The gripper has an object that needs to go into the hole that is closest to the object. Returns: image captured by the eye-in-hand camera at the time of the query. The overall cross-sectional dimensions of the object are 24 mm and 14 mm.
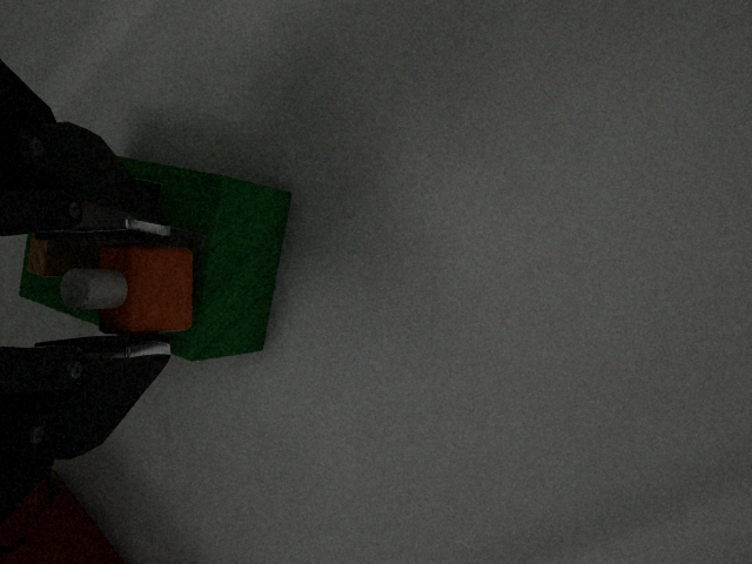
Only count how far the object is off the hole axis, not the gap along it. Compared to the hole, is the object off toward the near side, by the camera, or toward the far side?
Toward the near side, 3.3 mm.
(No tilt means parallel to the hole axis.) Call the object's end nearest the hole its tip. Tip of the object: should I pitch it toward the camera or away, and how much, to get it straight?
Toward, 5°
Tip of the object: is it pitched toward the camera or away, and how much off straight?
Away, 5°
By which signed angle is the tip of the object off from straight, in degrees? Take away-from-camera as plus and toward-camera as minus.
+5°
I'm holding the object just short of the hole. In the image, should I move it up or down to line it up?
up
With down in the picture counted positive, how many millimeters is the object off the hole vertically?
5.1 mm
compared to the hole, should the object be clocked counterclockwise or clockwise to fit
clockwise
